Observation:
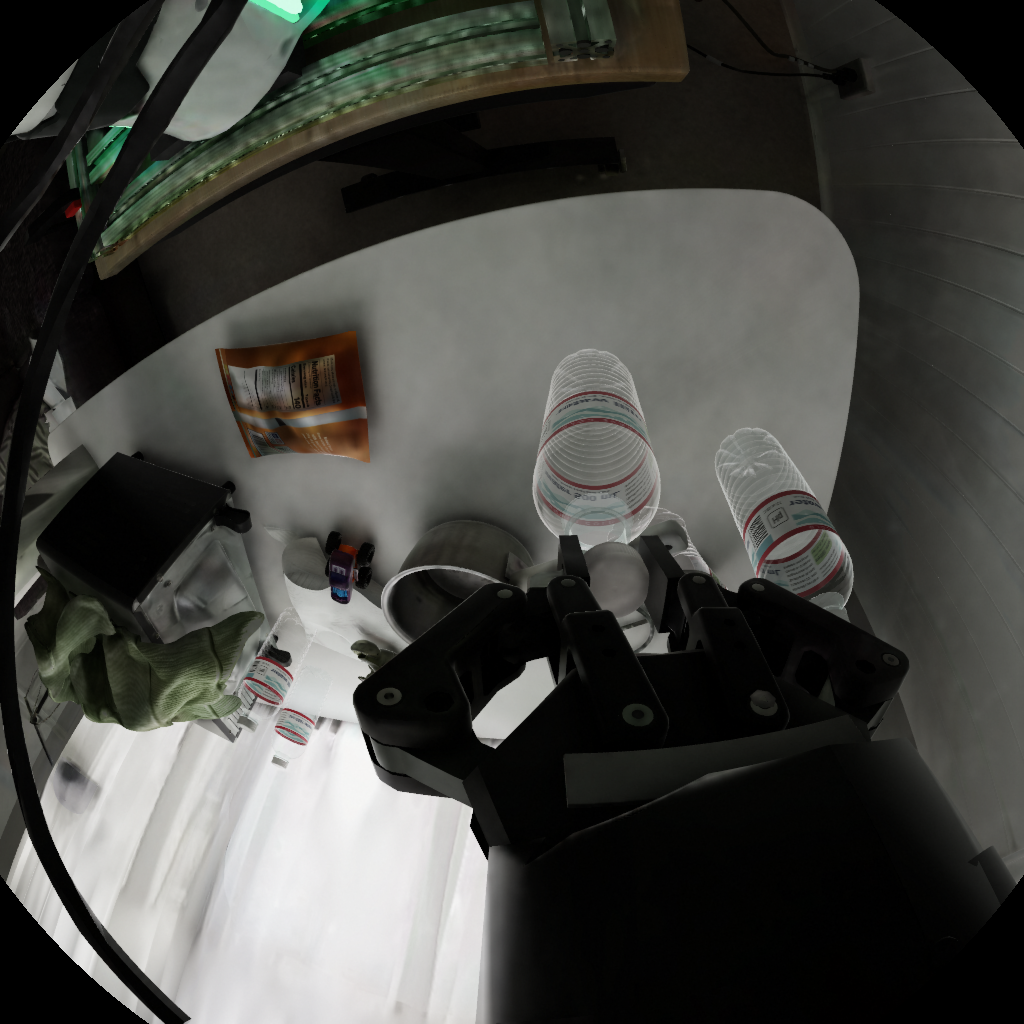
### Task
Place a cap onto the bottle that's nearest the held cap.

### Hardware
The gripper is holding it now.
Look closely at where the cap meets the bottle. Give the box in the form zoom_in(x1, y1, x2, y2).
zoom_in(530, 470, 710, 650)
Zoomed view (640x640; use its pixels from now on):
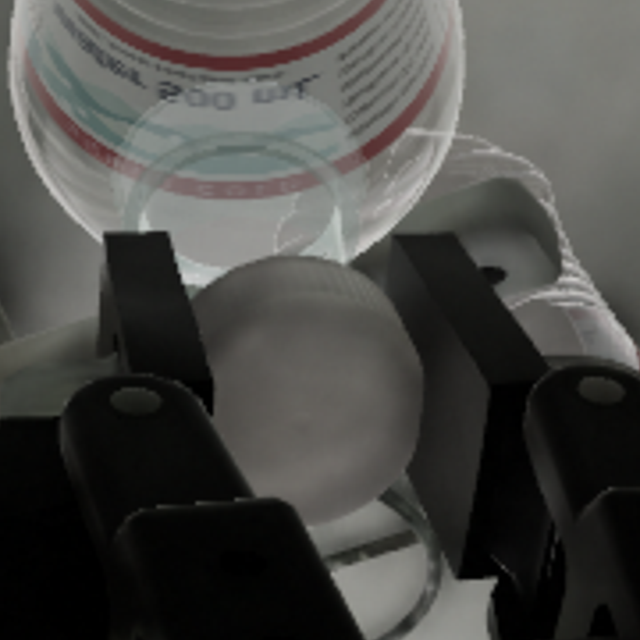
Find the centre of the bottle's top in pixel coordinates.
[240, 234]
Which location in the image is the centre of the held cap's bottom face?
[283, 373]
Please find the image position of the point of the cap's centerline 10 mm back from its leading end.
[300, 417]
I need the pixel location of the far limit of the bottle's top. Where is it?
[244, 322]
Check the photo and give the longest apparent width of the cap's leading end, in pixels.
256 px
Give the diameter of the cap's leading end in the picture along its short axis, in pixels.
222 px
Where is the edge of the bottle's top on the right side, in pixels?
[360, 229]
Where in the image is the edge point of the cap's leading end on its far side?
[291, 482]
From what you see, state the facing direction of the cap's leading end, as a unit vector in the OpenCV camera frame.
[0.03, -0.31, 0.95]
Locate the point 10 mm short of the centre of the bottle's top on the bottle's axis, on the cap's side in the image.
[241, 292]
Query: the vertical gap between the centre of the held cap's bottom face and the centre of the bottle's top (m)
0.022 m
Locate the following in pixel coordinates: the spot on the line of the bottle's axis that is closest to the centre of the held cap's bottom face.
[242, 368]
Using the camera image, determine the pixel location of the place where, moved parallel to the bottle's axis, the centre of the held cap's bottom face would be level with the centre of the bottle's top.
[277, 238]
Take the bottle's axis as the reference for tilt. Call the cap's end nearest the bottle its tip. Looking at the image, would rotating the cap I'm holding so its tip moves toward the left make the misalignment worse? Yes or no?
Yes
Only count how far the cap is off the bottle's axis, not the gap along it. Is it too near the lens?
No
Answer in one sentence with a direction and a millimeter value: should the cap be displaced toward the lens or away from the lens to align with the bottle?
It should be displaced 1 mm toward the lens.
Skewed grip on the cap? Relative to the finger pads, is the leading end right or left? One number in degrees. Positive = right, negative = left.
0
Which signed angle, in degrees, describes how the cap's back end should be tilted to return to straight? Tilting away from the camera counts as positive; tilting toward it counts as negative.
+18°
